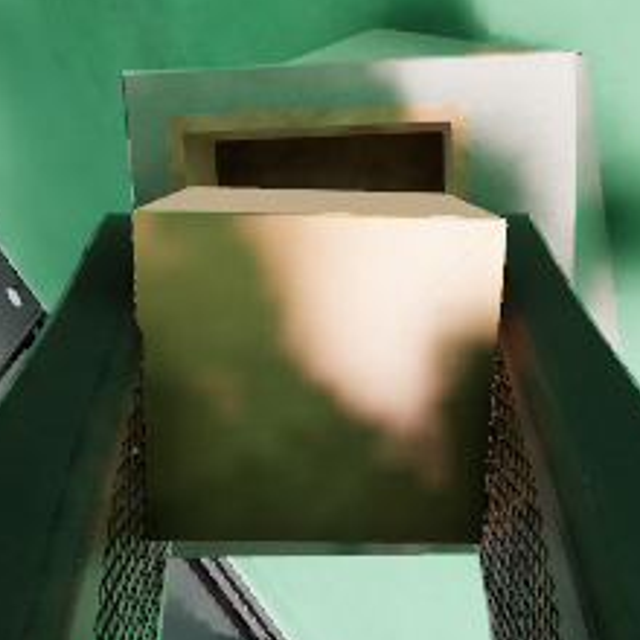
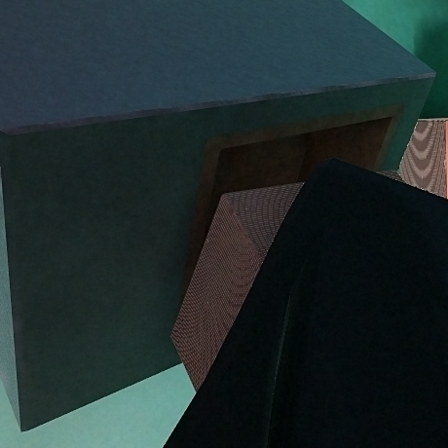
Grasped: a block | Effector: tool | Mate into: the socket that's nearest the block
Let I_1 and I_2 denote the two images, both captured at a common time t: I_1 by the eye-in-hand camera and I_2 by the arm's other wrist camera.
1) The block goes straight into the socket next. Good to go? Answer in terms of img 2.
Not yet. Swing the block's back end 6 deg right, pivoting on its leading end. Twist it 4 deg counterclockwise, as seen from its back end. Move the block 4.9 mm right and 4.0 mm farther from the camera. Then guide it straight in.
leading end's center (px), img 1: (317, 314)
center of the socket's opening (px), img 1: (321, 257)
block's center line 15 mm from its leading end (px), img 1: (317, 345)
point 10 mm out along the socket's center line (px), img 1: (314, 264)
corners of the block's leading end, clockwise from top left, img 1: (187, 186), (451, 193), (436, 431), (191, 428)
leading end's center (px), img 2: (284, 250)
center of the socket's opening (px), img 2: (292, 212)
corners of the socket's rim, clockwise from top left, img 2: (220, 149), (392, 116), (340, 254), (189, 311)
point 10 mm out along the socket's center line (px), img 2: (327, 252)
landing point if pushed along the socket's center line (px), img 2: (260, 221)
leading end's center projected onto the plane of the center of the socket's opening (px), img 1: (322, 306)
